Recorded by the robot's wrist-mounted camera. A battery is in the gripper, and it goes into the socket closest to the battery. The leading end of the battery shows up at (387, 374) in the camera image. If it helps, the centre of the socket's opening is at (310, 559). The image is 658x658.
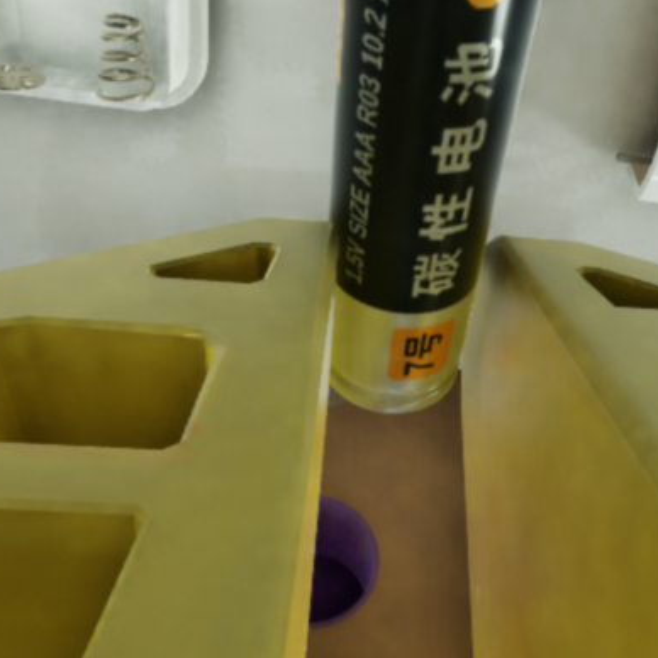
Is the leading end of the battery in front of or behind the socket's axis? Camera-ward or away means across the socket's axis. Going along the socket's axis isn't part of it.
behind
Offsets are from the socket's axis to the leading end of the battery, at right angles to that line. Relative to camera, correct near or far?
Near
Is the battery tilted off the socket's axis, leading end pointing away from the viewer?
no
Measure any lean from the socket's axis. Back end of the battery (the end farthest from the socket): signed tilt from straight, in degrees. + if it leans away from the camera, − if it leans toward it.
9°
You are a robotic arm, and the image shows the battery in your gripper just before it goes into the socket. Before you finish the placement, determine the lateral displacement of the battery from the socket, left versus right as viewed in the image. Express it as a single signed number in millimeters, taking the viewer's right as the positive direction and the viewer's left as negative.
+5.7 mm
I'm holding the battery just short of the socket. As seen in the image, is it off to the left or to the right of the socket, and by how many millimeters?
To the right, 5.7 mm
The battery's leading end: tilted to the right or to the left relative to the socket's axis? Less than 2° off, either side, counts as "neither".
neither
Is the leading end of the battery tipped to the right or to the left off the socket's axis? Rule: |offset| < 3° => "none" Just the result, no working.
none
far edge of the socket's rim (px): (314, 500)
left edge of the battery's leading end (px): (321, 370)
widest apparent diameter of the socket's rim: 126 px
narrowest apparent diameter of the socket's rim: 120 px
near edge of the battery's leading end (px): (387, 426)
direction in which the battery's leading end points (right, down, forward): [-0.07, 0.70, 0.72]
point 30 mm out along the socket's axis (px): (306, 399)
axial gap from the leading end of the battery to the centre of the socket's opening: 25.8 mm
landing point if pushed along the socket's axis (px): (370, 513)
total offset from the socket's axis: 7.6 mm
